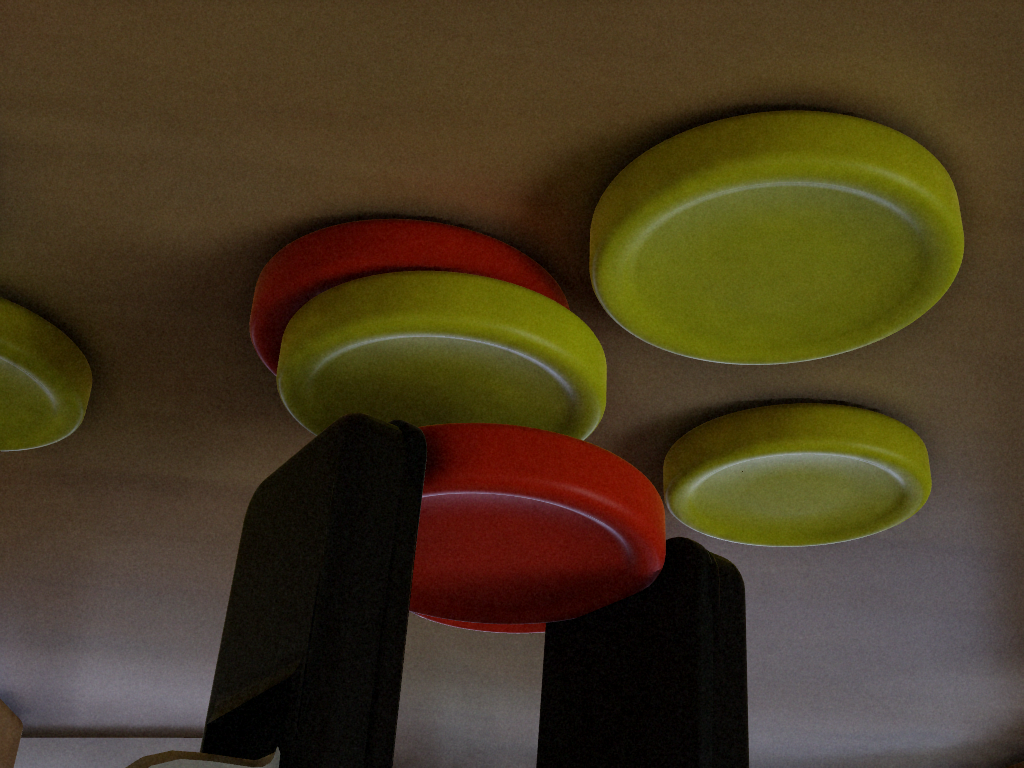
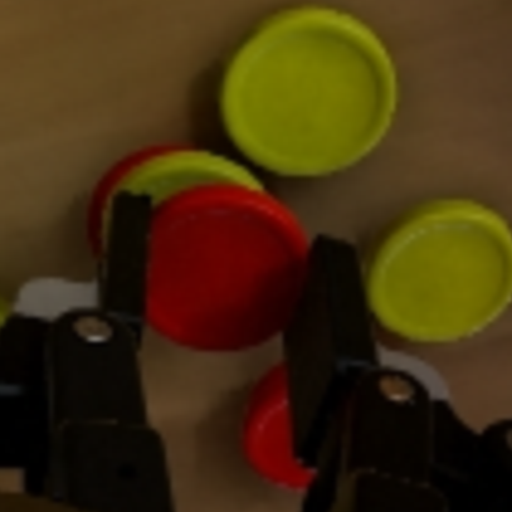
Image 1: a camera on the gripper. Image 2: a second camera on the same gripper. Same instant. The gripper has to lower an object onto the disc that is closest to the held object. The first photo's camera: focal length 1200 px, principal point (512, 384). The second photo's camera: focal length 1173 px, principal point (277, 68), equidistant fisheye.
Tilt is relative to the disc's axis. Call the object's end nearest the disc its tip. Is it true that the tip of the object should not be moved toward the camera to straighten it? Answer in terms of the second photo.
No

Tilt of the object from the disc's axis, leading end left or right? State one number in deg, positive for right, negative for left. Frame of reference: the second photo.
2

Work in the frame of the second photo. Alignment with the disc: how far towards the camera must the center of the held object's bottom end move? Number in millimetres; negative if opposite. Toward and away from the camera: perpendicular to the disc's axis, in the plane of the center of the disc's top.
-1.8

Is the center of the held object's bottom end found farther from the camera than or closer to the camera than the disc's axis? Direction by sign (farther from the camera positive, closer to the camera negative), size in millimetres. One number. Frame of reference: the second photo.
-1.8
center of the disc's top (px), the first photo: (441, 408)
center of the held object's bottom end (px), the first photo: (491, 505)
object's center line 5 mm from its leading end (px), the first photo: (488, 555)
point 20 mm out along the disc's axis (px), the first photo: (424, 608)
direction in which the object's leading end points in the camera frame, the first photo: [0.05, -0.84, 0.54]
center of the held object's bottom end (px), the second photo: (218, 262)
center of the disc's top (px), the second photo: (188, 240)
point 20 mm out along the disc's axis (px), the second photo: (191, 306)
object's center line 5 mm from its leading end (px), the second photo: (219, 277)
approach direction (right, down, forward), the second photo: [-0.09, -0.42, 0.90]
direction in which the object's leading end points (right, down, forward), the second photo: [-0.06, -0.37, 0.93]
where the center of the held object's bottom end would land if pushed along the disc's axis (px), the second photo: (216, 231)
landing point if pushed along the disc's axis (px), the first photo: (497, 410)
